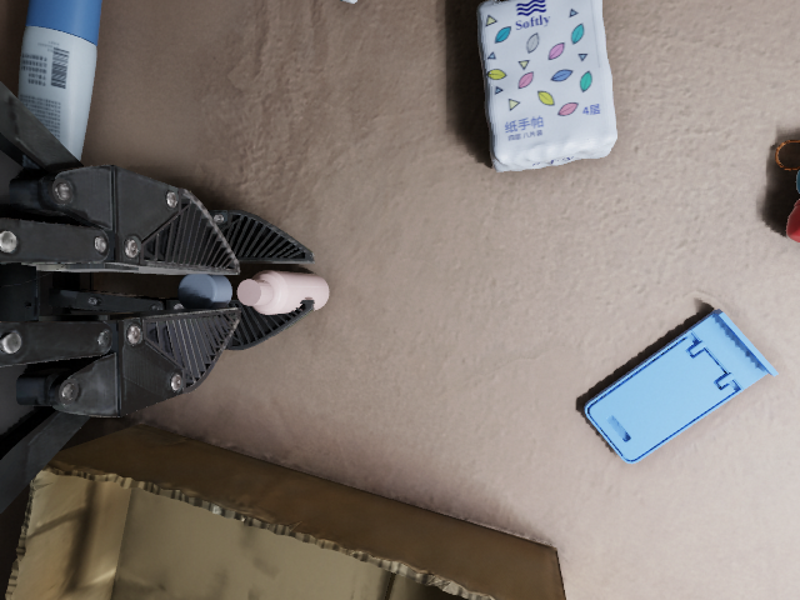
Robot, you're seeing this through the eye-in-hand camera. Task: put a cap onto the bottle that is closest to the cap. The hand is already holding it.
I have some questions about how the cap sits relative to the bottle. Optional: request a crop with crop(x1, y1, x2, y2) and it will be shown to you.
crop(160, 240, 290, 370)
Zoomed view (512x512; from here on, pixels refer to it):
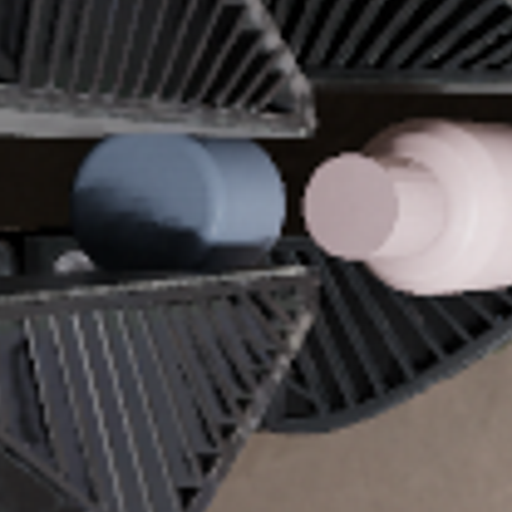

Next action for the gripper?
Tilt the cap's rear end 9 deg farther from the camera, pivoting on its leading end. Shift the cap 2.5 mm closer to the camera. Then push it straight on.

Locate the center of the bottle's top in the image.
(350, 206)

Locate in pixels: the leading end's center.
(214, 203)

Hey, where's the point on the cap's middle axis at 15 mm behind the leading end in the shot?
(142, 204)

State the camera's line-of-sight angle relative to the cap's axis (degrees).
25 deg

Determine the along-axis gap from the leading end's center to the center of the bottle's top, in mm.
21.7 mm

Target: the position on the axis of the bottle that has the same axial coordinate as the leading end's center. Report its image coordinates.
(237, 206)

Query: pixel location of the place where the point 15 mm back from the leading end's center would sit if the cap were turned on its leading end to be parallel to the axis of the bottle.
(120, 203)

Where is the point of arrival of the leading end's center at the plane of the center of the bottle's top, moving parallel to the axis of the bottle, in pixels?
(329, 203)
